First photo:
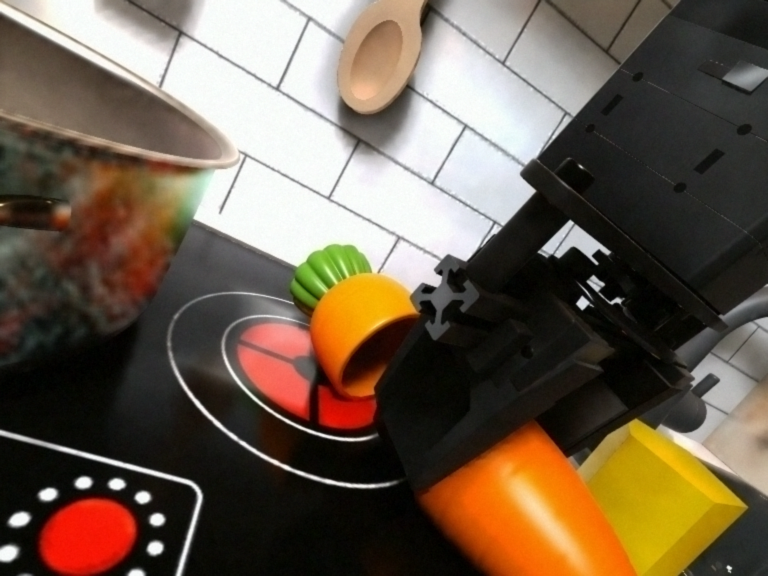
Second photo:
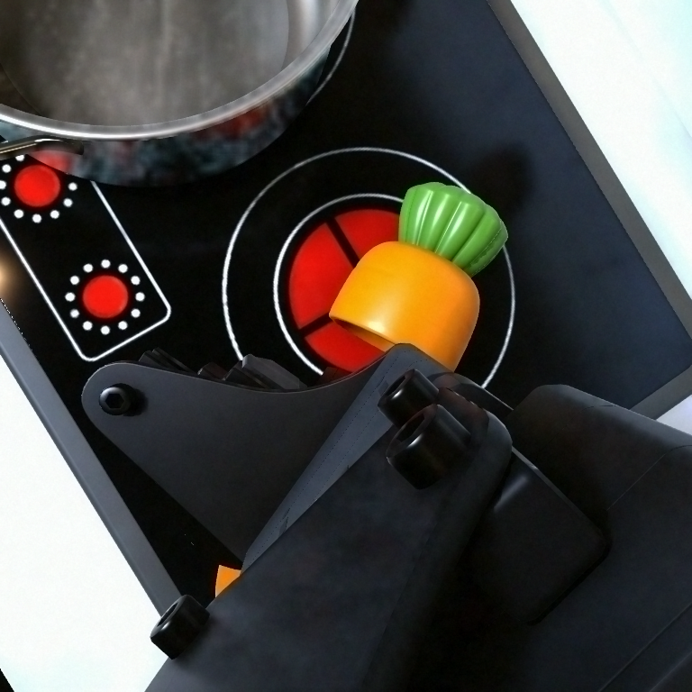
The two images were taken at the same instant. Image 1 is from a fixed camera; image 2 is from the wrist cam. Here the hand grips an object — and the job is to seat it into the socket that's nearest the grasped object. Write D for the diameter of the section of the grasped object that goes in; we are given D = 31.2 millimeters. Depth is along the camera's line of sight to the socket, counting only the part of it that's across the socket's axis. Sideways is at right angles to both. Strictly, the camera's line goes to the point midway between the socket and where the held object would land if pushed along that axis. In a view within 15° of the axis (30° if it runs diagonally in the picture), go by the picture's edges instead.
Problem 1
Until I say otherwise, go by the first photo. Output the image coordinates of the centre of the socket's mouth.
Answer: [389, 358]

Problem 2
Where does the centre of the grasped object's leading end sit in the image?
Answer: [419, 396]

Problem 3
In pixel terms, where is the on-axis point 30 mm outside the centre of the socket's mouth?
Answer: [449, 438]

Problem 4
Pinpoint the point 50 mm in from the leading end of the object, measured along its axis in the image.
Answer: [555, 551]

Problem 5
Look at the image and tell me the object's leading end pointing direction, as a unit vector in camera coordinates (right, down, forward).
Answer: [-0.52, -0.47, 0.71]

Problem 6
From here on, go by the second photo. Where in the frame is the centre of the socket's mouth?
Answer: [388, 347]

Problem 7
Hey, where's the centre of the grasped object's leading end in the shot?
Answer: [376, 398]

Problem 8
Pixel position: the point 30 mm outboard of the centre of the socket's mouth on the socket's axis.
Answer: [337, 445]

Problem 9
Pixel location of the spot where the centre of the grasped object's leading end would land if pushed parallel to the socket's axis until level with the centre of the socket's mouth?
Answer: [399, 354]

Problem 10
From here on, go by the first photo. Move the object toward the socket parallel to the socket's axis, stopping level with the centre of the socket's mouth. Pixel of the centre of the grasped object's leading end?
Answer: [394, 363]

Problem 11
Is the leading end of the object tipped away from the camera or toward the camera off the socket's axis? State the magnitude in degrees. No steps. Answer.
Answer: Away, 10.2 deg

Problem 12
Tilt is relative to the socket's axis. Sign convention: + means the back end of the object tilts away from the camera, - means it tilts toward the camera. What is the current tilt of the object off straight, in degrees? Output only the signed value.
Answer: -10.2

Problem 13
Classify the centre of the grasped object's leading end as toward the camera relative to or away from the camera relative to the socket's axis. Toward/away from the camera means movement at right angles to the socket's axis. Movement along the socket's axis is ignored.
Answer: Away

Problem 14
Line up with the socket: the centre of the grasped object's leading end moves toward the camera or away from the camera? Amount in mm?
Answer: Toward, 4.3 mm
